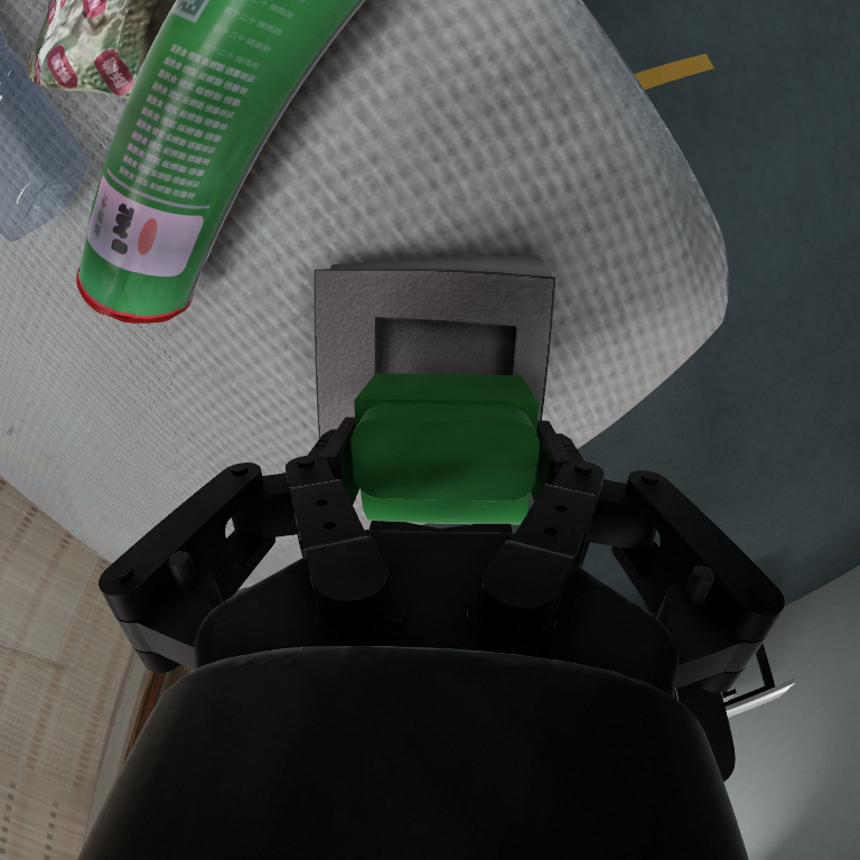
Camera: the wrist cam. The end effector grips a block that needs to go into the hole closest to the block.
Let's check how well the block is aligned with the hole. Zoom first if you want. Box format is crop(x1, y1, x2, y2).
crop(260, 180, 680, 600)
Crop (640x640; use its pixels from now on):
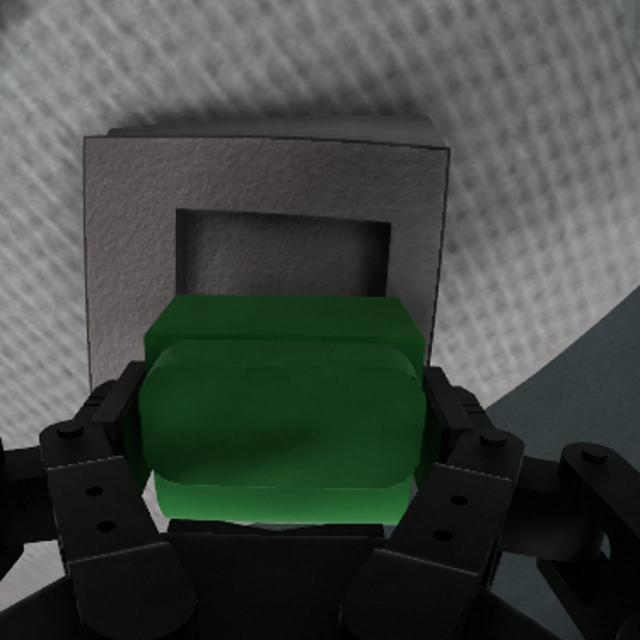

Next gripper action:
Swing the block's back end 10° left, pivoting on its leading end. Roll it 2° clockwise, as seen from its back end. Shift the block 6 mm left and 20 mm toward the top of the picture. Then guide it straight in.
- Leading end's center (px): [286, 396]
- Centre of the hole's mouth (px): [275, 316]
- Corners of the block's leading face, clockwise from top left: [175, 294], [399, 297], [385, 487], [184, 482]
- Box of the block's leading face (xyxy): [175, 294, 399, 487]
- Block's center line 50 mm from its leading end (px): [281, 484]
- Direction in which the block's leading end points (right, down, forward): [0.06, -0.35, 0.93]
